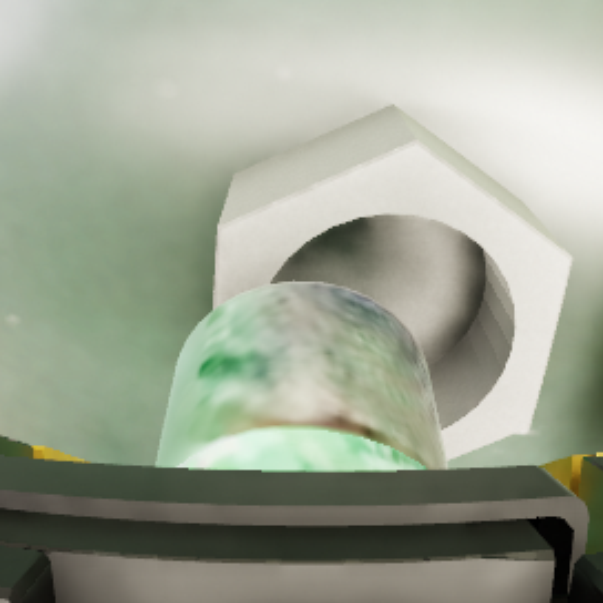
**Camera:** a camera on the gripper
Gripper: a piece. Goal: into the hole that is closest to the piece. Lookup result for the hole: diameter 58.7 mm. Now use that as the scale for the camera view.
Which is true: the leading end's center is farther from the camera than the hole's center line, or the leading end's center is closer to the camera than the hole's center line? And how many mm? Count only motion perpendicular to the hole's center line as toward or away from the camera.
farther, 9 mm
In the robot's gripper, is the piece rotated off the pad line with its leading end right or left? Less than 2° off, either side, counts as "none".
none
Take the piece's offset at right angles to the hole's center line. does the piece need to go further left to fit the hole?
no
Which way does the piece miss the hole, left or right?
left
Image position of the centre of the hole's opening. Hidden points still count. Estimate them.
(387, 338)
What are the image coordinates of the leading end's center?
(301, 393)
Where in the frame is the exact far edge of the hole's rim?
(395, 443)
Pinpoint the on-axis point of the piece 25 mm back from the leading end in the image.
(301, 464)
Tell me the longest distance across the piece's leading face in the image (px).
253 px
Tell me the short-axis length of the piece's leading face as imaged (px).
209 px
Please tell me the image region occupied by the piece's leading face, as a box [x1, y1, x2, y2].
[175, 278, 428, 488]
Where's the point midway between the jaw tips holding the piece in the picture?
(300, 530)
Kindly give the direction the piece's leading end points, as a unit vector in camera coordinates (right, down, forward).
[-0.02, -0.36, 0.93]
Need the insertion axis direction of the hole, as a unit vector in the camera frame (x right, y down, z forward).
[-0.02, -0.33, 0.94]
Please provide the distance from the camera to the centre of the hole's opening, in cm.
16.9 cm
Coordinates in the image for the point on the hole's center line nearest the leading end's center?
(390, 350)
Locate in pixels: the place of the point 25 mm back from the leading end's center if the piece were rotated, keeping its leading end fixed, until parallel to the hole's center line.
(302, 460)
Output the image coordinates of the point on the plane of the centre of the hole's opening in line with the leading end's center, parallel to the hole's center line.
(301, 380)
